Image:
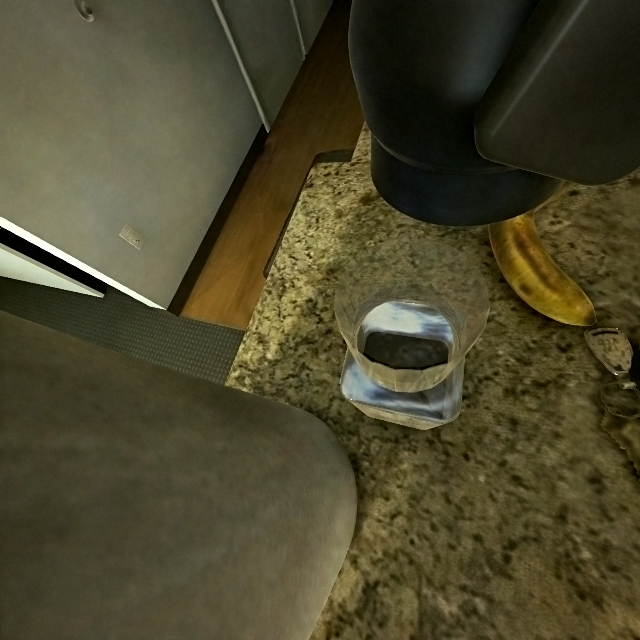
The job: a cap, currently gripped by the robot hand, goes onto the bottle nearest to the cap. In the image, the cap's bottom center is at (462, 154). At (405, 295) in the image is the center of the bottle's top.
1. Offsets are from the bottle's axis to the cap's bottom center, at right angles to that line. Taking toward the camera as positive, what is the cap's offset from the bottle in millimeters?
-33 mm
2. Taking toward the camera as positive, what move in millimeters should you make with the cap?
33 mm
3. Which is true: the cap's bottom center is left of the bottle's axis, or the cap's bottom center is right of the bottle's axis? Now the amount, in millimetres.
Right, 8 mm
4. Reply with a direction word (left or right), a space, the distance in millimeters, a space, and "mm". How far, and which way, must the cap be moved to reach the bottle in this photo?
left 8 mm
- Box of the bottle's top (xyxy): [335, 236, 488, 367]
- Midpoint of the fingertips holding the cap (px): (506, 70)
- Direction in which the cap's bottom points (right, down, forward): [0.23, 0.38, 0.90]
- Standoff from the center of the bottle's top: 19 mm
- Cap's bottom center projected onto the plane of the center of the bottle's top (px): (450, 208)
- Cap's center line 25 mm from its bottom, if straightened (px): (491, 27)
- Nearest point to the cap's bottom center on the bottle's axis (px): (408, 258)
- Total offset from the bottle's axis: 34 mm
